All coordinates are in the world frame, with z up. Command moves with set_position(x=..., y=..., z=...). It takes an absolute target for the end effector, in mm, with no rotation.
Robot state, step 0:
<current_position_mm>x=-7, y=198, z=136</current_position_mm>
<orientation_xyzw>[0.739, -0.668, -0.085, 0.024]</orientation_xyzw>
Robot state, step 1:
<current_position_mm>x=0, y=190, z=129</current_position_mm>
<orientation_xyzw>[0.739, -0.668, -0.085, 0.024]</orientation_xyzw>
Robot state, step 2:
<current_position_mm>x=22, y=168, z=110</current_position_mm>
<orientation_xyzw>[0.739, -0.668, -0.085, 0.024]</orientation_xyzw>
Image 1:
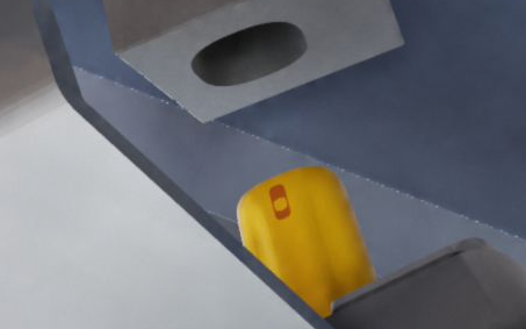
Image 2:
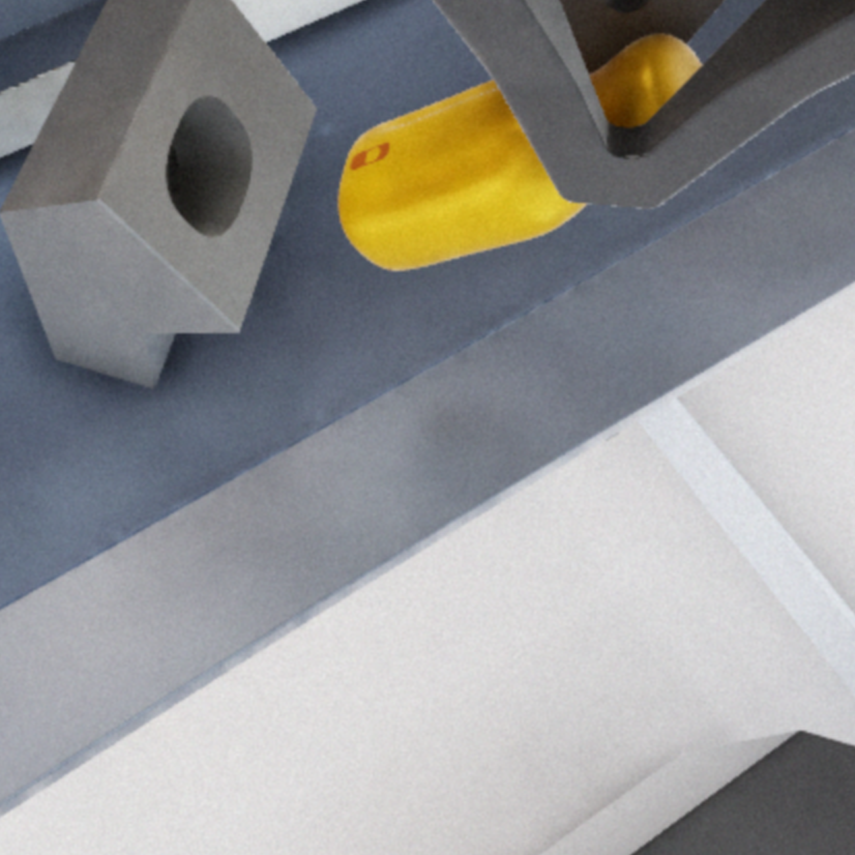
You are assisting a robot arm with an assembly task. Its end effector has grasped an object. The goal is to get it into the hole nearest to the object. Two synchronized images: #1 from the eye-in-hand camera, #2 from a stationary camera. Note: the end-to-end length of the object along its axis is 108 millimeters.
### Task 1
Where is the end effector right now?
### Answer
x=22, y=168, z=110

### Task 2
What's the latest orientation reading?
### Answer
[0.739, -0.668, -0.085, 0.024]

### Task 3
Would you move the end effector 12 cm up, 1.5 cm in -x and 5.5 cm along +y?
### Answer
set_position(x=7, y=223, z=230)
